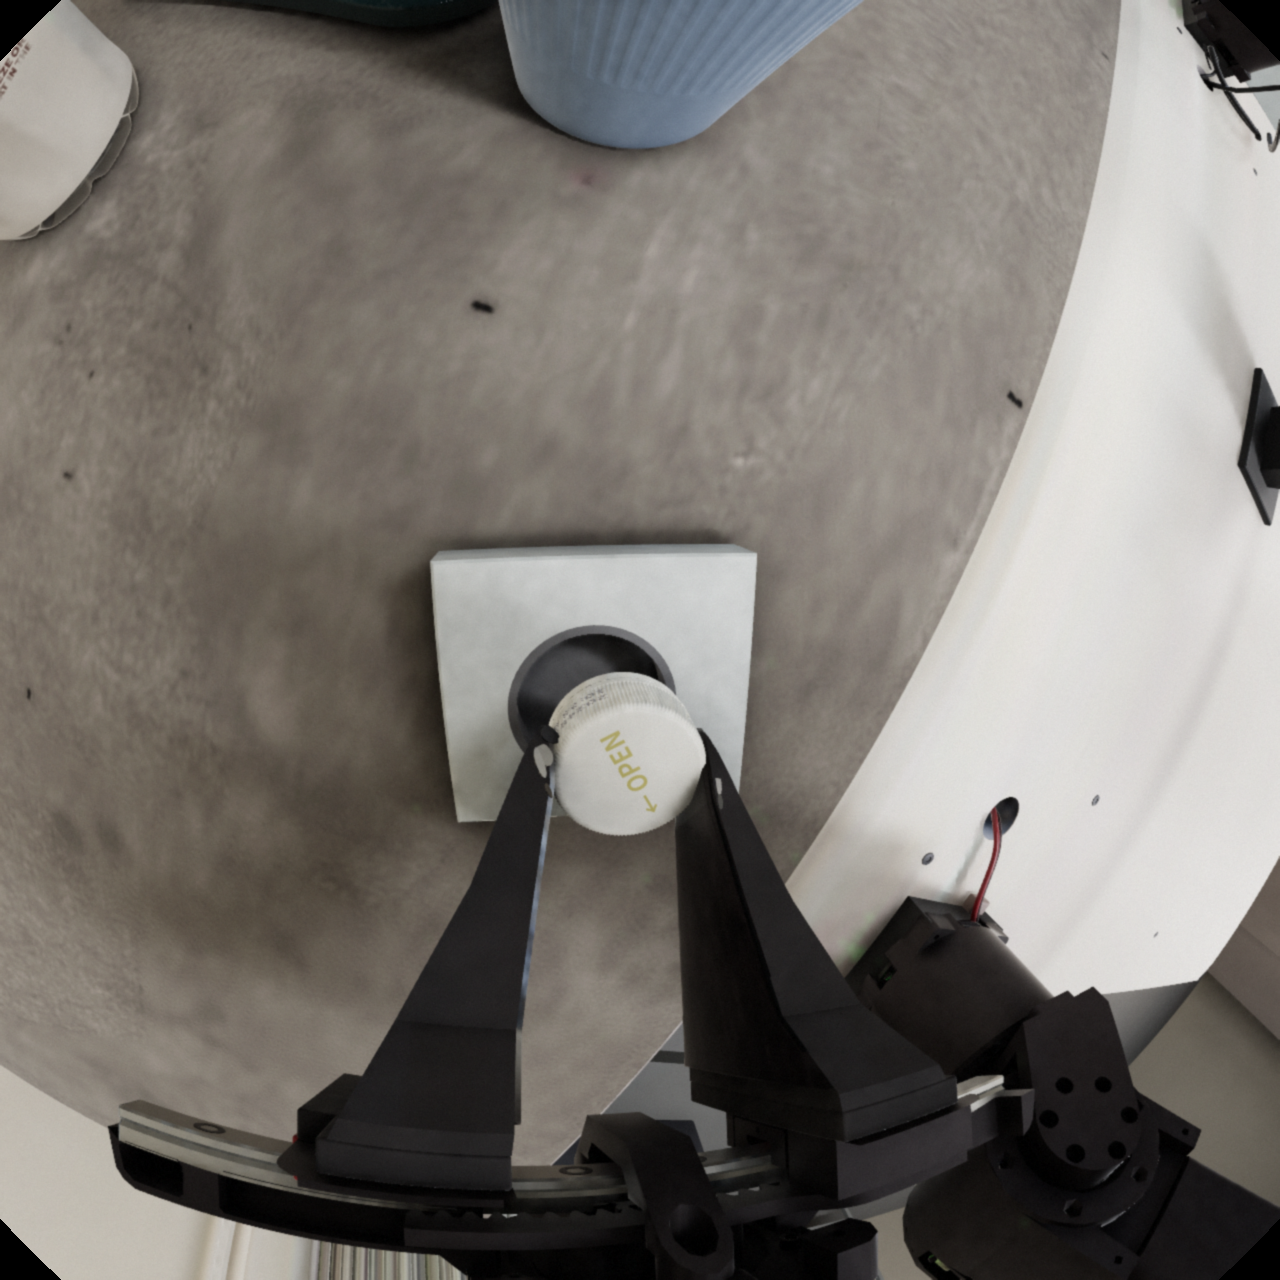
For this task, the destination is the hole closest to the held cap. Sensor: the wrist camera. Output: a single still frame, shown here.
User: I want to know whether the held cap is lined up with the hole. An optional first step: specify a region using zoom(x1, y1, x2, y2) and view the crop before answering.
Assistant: zoom(390, 540, 750, 900)
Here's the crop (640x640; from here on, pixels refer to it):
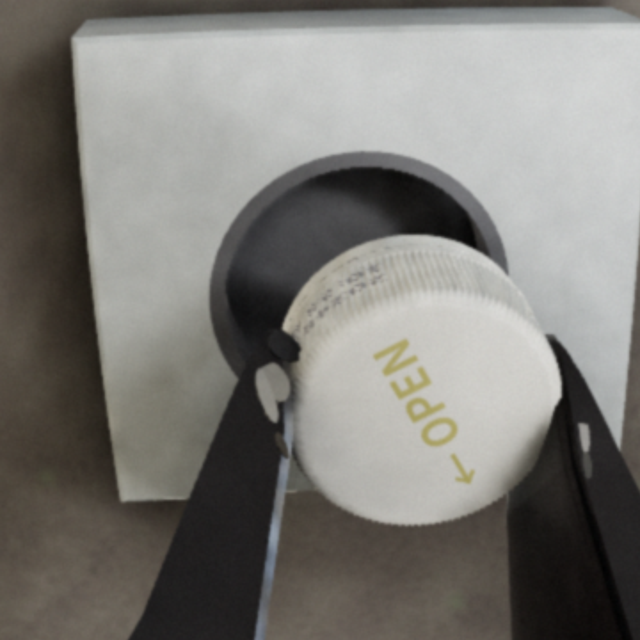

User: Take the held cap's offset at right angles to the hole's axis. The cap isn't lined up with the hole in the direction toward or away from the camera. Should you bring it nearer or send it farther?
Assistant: Nearer

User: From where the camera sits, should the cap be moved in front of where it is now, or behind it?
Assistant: in front

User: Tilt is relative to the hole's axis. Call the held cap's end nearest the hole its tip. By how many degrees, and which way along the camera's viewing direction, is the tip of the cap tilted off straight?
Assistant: 2° toward the camera

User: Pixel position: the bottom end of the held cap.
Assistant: (405, 351)

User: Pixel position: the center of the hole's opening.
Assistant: (361, 298)

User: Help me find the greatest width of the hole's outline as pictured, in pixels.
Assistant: 271

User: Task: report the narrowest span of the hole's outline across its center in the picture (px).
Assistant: 246

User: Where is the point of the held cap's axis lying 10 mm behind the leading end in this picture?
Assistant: (419, 394)

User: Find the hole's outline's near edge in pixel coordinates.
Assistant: (316, 175)

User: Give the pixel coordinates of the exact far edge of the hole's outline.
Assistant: (403, 408)

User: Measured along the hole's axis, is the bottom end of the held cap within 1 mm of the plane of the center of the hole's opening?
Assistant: No

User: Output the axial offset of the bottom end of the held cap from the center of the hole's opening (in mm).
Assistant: 13

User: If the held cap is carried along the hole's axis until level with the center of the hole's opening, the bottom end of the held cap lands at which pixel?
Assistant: (388, 308)
